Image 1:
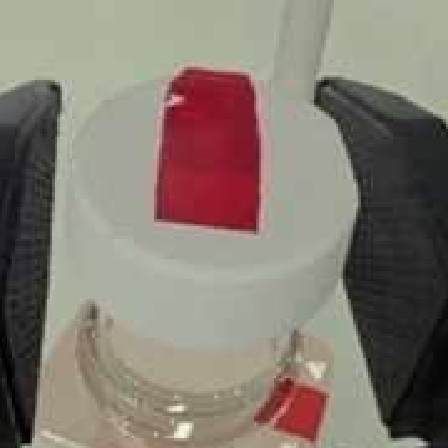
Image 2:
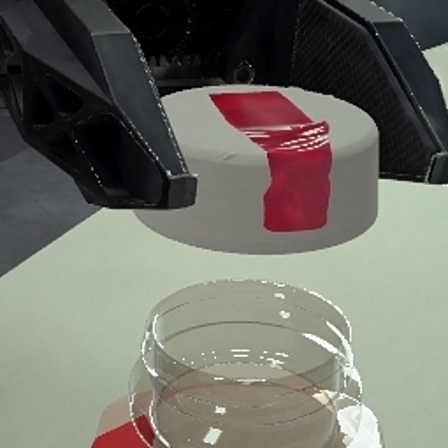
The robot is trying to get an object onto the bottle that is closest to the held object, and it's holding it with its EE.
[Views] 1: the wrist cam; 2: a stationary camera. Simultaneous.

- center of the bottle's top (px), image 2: (248, 324)
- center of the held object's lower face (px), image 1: (207, 229)
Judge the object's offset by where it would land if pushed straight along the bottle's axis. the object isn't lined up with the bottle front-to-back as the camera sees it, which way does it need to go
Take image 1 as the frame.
back, away from the camera
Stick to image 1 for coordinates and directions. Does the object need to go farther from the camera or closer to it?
Farther from the camera, by 1.7 mm.
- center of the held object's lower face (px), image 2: (253, 202)
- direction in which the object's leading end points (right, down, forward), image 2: [-0.03, 0.91, 0.41]
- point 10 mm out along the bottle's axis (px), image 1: (202, 270)
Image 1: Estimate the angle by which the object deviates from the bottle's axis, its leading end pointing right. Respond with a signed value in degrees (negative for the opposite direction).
0
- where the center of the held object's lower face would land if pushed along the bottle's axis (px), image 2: (247, 319)
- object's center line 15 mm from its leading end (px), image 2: (258, 114)
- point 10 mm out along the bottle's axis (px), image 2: (251, 272)
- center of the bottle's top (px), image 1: (197, 306)
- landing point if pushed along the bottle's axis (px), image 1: (194, 314)
